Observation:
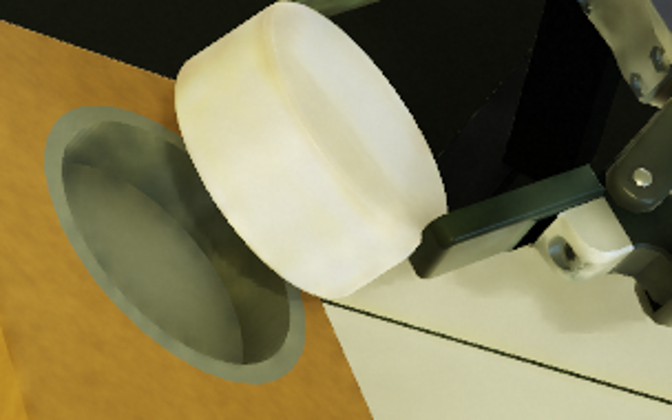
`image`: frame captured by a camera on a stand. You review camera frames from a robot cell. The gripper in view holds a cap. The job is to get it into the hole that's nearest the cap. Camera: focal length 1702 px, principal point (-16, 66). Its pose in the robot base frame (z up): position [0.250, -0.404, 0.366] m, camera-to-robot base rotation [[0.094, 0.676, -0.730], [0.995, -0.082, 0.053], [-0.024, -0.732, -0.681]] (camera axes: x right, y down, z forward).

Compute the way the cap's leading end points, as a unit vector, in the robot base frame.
[-0.04, -0.71, -0.70]
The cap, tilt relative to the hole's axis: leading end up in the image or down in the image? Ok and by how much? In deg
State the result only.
7.4 degrees up
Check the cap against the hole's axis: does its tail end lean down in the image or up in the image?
Down
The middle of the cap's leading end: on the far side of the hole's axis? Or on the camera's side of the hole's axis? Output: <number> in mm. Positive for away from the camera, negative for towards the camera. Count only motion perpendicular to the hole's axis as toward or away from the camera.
11.6
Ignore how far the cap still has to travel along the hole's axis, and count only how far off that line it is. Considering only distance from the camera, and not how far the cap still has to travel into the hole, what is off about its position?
It is too far from the camera
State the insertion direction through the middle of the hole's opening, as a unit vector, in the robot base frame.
[0.00, -0.61, -0.79]
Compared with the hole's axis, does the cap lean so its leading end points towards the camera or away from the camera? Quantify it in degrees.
3.3 degrees towards
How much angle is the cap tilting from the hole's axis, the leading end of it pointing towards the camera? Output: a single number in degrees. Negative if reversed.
3.3
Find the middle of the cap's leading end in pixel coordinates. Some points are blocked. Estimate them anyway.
(265, 177)
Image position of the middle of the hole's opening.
(178, 237)
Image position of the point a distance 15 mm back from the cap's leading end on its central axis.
(318, 142)
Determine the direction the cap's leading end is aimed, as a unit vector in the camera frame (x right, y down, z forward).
[-0.69, 0.54, 0.47]
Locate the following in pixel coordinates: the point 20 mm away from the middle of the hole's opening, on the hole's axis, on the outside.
(238, 183)
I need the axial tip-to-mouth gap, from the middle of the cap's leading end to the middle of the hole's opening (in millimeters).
19.9
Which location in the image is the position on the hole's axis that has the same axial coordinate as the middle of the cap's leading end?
(238, 184)
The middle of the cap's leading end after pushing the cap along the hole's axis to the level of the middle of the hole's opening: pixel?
(206, 230)
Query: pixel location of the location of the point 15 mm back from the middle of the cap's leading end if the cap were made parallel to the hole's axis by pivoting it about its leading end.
(311, 136)
